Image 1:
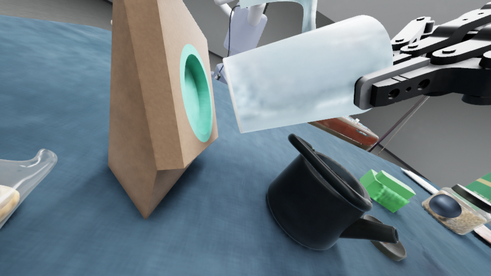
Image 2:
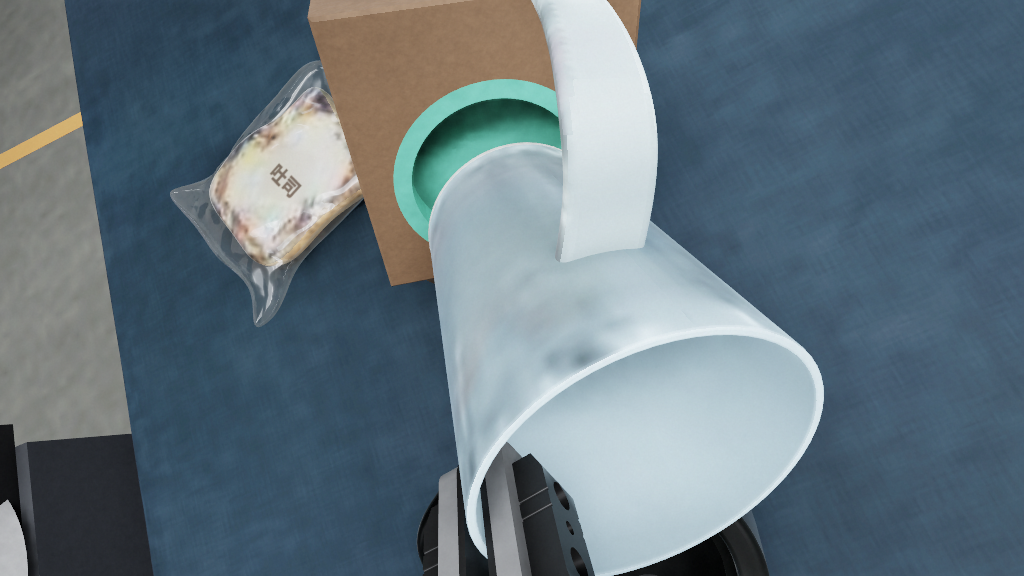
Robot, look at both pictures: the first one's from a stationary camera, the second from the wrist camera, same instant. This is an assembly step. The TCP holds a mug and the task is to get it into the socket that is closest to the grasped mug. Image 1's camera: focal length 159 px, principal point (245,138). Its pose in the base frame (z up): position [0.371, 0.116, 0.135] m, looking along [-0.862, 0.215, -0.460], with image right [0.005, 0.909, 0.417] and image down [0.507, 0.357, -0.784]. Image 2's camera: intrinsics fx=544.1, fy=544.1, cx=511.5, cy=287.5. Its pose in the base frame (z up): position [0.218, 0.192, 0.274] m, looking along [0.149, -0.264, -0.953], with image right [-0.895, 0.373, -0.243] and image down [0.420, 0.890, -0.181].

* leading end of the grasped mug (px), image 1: (232,98)
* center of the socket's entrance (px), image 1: (200,96)
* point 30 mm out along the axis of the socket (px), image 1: (235,93)
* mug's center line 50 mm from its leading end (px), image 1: (288,84)
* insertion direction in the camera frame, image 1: [-1.00, 0.08, 0.04]
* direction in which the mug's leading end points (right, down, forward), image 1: [-0.97, 0.23, 0.00]
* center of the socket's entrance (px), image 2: (497,179)
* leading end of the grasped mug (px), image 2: (517,228)
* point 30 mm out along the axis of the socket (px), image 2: (513,227)
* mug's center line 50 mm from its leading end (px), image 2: (563,312)
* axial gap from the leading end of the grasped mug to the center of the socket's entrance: 26.5 mm
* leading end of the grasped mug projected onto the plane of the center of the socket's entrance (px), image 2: (502,186)
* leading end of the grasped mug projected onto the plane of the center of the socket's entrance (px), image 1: (202,100)
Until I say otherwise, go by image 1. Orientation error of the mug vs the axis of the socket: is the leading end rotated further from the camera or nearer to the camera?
nearer
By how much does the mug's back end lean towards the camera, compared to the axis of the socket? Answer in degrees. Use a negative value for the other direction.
-4
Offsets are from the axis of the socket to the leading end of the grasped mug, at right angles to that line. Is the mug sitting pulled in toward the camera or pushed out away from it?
Pushed out away from the camera, 1.4 mm.
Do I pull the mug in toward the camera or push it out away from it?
Pull it in toward the camera, 1.4 mm.
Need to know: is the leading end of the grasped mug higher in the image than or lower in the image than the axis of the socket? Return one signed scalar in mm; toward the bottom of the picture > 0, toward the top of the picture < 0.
3.6
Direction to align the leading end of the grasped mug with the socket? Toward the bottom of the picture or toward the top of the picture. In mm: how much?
up, 3.6 mm
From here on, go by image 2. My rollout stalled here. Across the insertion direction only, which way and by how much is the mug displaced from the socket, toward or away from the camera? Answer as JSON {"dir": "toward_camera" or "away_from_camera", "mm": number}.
{"dir": "away_from_camera", "mm": 3.8}
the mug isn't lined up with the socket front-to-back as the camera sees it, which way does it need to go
forward, toward the camera
